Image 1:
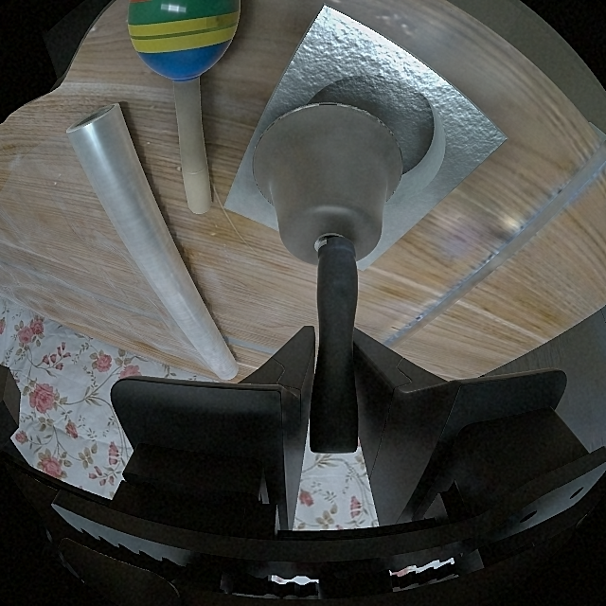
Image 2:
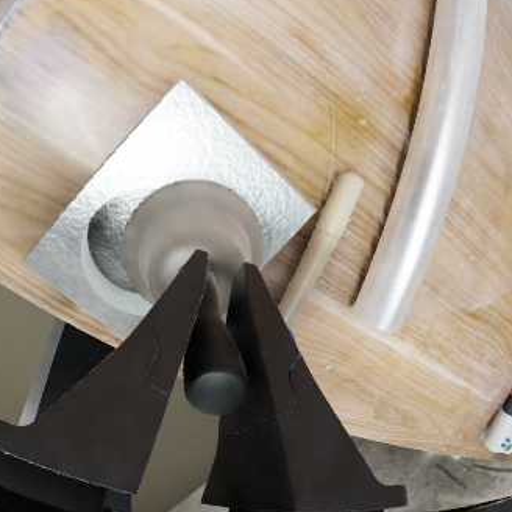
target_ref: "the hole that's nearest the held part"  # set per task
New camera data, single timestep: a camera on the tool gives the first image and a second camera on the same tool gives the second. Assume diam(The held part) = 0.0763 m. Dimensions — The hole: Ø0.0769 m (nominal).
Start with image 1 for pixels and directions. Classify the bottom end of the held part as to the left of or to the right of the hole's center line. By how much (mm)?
Left, 21.2 mm
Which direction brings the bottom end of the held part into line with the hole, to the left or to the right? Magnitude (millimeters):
Right, 21.2 mm
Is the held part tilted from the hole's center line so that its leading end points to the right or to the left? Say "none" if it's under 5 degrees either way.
Left
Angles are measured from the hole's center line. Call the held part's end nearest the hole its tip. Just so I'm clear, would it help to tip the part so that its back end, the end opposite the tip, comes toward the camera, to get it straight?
Yes
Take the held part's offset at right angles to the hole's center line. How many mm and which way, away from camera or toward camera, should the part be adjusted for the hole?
11.0 mm toward the camera.
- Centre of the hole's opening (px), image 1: [371, 147]
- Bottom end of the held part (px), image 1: [327, 169]
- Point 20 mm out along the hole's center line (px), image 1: [372, 165]
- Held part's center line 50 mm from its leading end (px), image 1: [331, 243]
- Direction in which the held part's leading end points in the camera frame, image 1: [0.03, -0.88, 0.48]
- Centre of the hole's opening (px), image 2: [149, 256]
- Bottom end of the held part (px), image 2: [193, 250]
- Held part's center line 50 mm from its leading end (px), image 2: [198, 280]
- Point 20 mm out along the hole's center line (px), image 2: [150, 271]
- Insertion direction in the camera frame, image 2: [-0.11, -0.20, 0.97]
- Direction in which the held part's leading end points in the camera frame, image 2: [-0.03, -0.08, 1.00]
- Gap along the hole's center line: 8.3 mm
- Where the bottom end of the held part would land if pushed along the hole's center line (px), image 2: [191, 245]
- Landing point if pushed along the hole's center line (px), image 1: [329, 162]
